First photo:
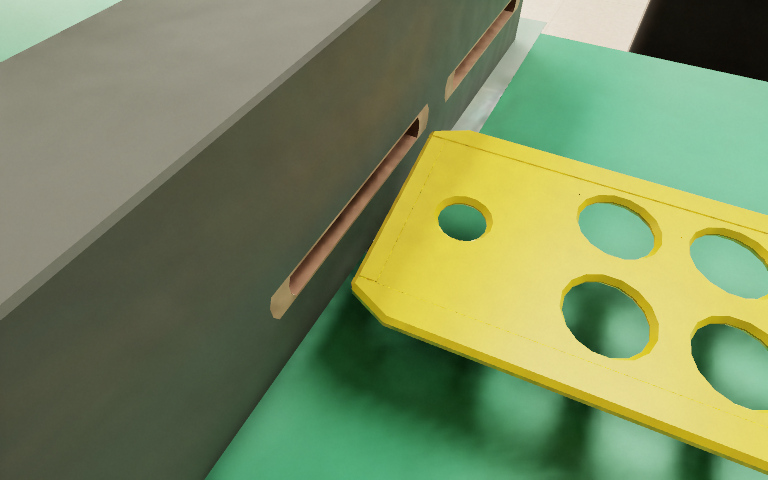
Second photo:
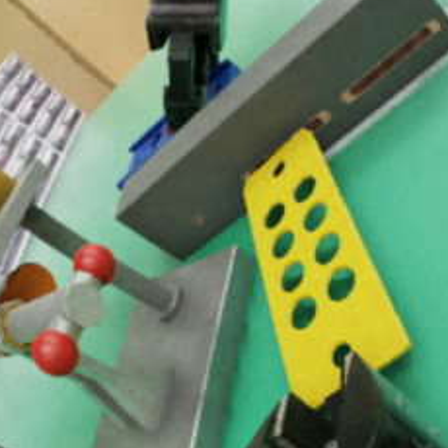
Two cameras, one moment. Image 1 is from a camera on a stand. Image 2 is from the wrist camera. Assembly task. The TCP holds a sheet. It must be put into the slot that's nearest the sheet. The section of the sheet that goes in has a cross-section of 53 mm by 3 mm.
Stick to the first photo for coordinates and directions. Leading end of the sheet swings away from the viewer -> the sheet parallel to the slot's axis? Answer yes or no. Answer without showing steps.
Yes
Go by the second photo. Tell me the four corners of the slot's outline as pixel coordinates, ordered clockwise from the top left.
(247, 173), (317, 115), (325, 122), (255, 178)
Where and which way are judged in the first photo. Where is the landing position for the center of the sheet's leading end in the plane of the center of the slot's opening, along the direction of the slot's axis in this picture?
(354, 184)
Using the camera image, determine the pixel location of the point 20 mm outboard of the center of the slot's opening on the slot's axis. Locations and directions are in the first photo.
(447, 226)
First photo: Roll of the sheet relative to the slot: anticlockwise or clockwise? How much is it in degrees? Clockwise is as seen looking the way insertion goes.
Anticlockwise, 0.3°
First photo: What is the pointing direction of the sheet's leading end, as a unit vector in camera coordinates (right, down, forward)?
[-0.93, -0.32, 0.20]
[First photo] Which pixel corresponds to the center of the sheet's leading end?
(395, 200)
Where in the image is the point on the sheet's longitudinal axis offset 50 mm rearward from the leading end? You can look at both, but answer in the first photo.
(653, 284)
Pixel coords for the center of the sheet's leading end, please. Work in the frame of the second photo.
(274, 155)
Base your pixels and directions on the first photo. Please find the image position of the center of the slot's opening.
(364, 195)
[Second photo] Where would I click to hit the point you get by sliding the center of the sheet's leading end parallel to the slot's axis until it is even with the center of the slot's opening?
(273, 145)
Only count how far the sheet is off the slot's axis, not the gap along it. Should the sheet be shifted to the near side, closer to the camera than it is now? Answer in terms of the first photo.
No
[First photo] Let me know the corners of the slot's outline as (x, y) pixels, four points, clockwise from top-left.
(419, 115), (418, 135), (293, 299), (287, 280)
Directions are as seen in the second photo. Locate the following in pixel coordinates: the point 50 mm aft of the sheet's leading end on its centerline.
(293, 213)
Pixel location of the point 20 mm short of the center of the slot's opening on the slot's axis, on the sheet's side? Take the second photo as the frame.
(287, 169)
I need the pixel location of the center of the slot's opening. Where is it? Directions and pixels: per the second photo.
(285, 148)
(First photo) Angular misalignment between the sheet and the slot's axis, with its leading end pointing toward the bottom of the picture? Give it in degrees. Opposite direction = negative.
2.2
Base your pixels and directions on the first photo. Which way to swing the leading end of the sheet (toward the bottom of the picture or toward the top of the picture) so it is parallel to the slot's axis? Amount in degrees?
Up, 2.2°
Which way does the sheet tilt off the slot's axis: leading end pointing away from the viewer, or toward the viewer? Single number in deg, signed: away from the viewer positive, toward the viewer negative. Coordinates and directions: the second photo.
0.9
